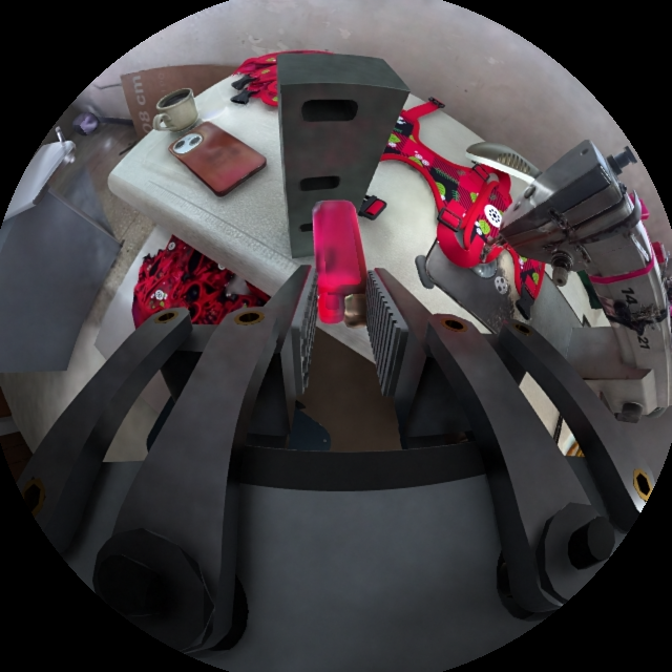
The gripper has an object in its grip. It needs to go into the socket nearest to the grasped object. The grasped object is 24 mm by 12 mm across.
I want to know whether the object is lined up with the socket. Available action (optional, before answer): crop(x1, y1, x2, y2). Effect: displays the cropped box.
crop(210, 110, 450, 350)
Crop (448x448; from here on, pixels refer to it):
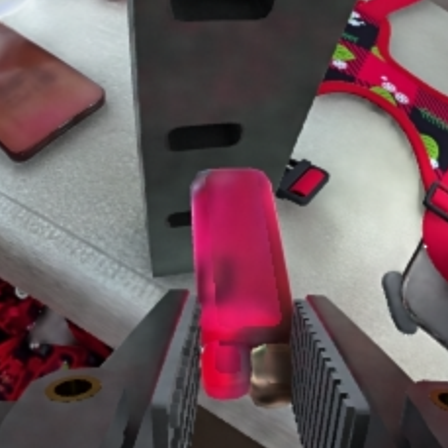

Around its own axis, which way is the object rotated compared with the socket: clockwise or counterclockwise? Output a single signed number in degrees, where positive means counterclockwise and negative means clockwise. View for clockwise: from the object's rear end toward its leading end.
3

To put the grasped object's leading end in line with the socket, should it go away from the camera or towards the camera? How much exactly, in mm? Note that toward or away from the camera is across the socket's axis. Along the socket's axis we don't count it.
Away, 2.6 mm

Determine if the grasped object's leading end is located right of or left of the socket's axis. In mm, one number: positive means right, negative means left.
4.6

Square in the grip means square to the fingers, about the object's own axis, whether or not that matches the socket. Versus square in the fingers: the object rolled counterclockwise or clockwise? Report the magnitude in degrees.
Clockwise, 1°

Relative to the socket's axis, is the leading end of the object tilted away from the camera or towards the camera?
Away

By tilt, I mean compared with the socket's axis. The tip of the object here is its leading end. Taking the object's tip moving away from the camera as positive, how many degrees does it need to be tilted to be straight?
-14°

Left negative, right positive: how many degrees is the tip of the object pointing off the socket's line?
4°

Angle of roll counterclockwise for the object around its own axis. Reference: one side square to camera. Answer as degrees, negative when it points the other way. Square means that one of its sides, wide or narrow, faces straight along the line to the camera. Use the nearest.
-8

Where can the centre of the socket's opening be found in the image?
[204, 136]

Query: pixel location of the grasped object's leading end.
[229, 177]

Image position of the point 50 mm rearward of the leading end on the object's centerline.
[245, 312]

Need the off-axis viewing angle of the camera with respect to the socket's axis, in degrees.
51°

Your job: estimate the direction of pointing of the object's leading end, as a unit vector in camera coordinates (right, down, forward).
[-0.09, -0.95, 0.29]

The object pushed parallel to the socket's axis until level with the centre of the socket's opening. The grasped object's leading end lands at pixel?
[217, 129]

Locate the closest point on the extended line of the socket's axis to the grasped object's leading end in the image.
[215, 185]

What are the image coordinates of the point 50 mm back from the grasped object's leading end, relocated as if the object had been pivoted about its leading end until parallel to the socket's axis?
[262, 327]
